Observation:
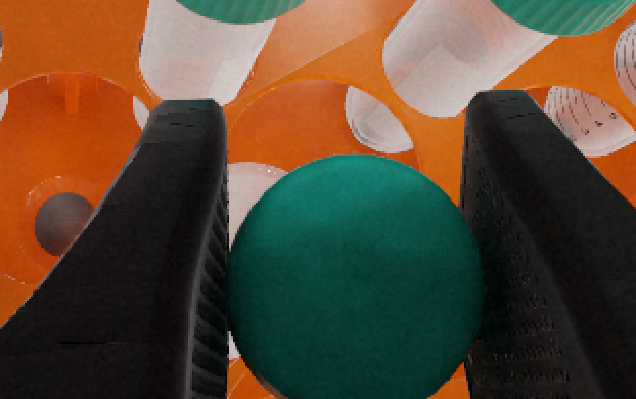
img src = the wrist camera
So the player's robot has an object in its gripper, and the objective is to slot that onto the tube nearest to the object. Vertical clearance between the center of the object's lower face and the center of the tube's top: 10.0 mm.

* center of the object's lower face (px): (349, 288)
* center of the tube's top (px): (248, 251)
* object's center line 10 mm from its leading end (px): (356, 282)
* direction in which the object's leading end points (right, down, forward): [-0.02, 0.32, 0.95]
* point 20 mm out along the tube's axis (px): (279, 221)
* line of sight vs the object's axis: 4 degrees
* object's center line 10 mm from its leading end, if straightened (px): (374, 276)
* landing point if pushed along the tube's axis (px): (328, 298)
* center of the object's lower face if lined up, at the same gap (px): (262, 237)

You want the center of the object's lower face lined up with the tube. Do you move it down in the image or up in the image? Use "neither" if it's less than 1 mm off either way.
up

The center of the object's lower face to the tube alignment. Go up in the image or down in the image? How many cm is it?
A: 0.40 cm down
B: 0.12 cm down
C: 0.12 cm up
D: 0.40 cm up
D

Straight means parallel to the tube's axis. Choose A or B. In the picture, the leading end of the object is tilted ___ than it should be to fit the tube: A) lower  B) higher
B

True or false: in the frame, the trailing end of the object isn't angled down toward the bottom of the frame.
False

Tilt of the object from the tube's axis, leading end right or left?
right
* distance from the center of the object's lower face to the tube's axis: 0.86 cm
